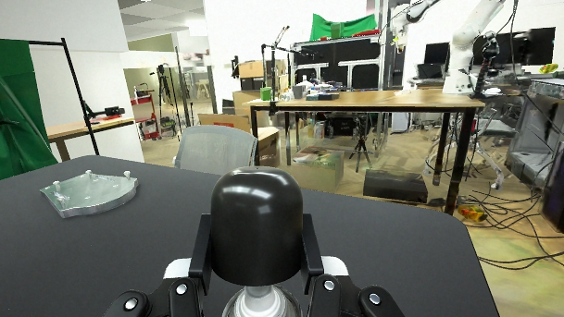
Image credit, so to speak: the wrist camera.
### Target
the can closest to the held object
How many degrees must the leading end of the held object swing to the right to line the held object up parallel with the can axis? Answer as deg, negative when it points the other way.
6
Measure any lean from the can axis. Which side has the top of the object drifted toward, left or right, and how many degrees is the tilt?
Right, 6°
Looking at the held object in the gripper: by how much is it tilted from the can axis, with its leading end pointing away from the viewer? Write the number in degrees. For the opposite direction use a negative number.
-13
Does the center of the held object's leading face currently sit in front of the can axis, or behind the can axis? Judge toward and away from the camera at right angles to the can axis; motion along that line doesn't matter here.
behind
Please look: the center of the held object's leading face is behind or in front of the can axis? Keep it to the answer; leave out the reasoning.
behind
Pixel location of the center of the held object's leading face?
(257, 258)
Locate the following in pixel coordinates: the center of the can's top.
(258, 286)
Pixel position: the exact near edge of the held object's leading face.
(261, 286)
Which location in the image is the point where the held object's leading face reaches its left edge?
(211, 260)
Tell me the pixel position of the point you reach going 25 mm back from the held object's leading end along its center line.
(257, 216)
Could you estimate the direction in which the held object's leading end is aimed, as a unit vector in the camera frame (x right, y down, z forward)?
[-0.01, 1.00, 0.09]
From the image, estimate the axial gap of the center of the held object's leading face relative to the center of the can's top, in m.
0.0161
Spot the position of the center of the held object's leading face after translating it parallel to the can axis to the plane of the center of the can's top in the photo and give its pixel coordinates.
(259, 279)
